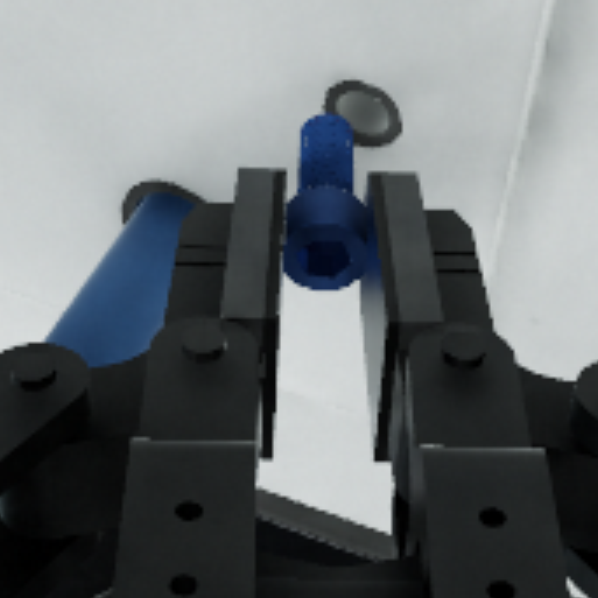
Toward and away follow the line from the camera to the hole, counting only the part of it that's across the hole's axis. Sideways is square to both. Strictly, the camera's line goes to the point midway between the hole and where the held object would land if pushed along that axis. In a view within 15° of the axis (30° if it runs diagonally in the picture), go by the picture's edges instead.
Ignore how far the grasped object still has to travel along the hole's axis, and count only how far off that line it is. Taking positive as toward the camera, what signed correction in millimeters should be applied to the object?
+2 mm
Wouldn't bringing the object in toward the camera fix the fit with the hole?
Yes
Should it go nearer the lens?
Yes
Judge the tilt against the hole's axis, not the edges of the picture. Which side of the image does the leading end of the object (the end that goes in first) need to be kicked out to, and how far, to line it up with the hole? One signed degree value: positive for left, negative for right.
-17.8°
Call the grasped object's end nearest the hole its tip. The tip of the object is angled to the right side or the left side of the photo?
It is angled to the left side.
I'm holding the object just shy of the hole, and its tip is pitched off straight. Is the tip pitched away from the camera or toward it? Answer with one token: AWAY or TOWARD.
AWAY
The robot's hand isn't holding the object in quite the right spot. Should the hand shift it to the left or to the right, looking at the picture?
It should shift it to the right.
